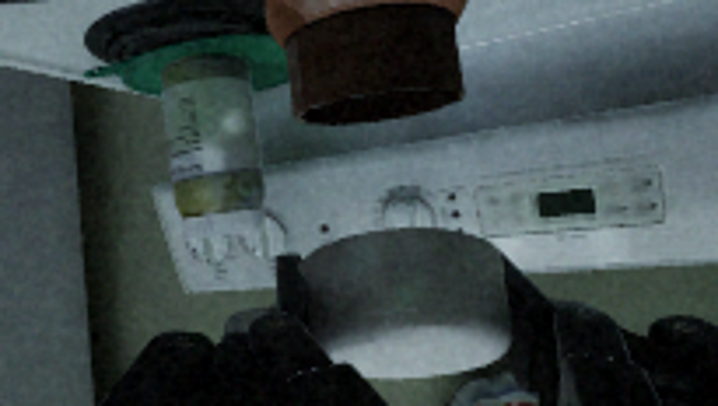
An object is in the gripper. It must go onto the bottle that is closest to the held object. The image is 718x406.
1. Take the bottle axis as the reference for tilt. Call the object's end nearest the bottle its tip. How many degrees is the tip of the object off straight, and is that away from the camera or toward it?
26°, away from the camera
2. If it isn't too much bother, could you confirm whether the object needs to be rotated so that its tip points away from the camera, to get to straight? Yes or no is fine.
No
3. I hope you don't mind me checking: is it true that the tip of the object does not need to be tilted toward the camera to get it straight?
No
